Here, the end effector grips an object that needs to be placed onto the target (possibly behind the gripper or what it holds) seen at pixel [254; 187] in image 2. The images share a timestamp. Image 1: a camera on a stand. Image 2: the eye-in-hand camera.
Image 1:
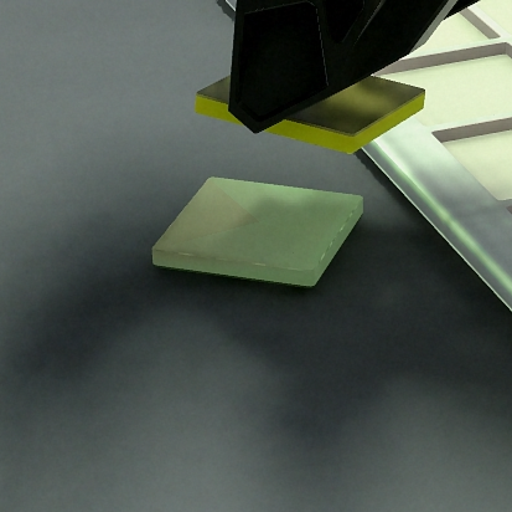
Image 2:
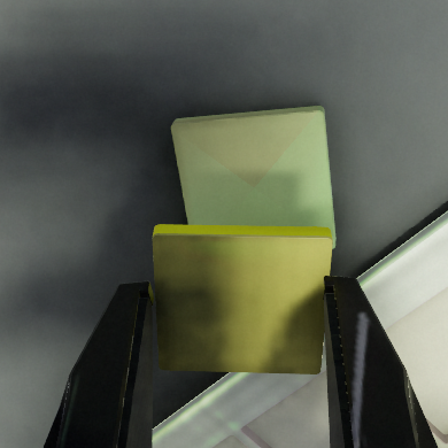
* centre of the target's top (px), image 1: (259, 221)
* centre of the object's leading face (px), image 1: (310, 110)
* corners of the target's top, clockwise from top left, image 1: (209, 175), (364, 195), (313, 271), (149, 249)
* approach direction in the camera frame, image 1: [0.03, 0.88, 0.48]
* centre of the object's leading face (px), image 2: (240, 296)
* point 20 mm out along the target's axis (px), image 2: (238, 241)
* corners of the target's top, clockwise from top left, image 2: (168, 123), (323, 109), (336, 250), (193, 256)
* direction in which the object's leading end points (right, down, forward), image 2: [0.06, -0.50, 0.87]
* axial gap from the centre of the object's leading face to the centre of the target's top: 21 mm
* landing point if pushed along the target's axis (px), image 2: (255, 234)
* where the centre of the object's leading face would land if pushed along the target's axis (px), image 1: (313, 231)
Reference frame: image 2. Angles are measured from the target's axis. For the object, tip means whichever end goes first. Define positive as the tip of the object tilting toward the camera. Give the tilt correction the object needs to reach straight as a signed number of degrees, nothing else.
-2
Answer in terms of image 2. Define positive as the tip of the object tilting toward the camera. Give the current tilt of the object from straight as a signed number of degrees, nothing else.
2
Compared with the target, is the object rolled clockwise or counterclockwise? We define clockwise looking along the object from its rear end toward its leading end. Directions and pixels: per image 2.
clockwise
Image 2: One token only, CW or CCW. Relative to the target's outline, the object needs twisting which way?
CCW
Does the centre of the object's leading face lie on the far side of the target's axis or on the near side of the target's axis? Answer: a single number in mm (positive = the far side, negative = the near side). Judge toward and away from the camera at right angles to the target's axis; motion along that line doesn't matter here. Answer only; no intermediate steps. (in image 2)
9
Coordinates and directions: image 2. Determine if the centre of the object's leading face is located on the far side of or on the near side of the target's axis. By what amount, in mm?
9 mm to the far side
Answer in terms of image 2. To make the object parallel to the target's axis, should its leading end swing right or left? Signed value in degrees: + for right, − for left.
8
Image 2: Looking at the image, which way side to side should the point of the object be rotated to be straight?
Right
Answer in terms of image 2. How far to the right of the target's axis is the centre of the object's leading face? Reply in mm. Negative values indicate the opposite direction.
2
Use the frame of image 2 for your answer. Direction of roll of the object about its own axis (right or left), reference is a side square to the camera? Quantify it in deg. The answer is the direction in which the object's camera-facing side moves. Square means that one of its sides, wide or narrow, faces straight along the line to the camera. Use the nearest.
1° right
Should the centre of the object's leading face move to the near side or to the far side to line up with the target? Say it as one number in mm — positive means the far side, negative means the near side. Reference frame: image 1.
4
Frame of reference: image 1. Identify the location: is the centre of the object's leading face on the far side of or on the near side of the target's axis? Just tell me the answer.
near side
